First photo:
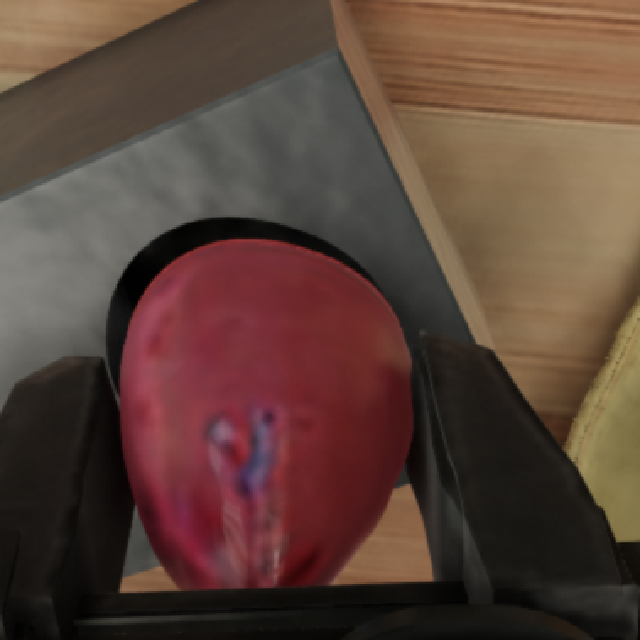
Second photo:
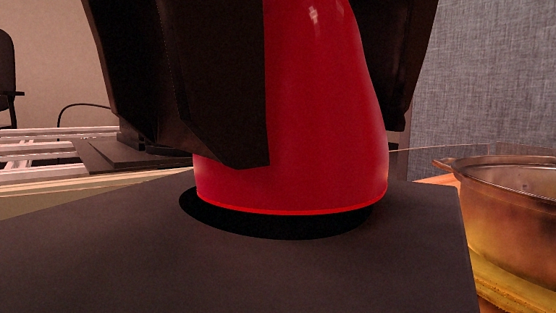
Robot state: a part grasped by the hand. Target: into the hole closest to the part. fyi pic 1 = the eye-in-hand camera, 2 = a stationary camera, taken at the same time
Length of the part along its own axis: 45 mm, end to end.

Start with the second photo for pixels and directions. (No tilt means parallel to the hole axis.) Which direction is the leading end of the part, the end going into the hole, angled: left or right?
right
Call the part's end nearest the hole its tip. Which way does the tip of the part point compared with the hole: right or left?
Right
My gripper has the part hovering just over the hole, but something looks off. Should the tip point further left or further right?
Further left.
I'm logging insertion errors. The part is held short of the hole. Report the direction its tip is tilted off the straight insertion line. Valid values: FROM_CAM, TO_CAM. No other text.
TO_CAM
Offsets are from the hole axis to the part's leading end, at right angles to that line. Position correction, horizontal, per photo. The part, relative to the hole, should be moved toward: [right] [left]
Left
